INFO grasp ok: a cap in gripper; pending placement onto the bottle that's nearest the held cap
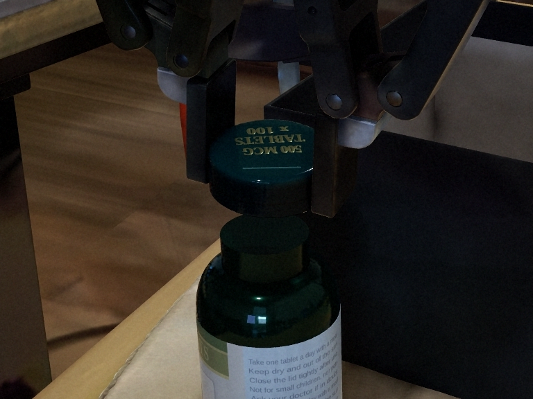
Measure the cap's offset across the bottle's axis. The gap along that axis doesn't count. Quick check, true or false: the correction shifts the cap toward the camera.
False

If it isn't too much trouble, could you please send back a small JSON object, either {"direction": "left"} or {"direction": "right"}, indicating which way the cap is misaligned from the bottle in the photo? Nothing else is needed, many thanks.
{"direction": "right"}

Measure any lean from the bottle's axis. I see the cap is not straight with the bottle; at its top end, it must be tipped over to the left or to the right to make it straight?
It must be tipped to the left.

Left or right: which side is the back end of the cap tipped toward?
Right

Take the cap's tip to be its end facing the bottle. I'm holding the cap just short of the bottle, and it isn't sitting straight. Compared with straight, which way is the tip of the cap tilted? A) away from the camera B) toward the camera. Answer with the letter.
A

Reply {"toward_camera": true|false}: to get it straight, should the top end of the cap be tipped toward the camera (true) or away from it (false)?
{"toward_camera": false}

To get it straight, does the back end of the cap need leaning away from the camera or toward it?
Away from the camera
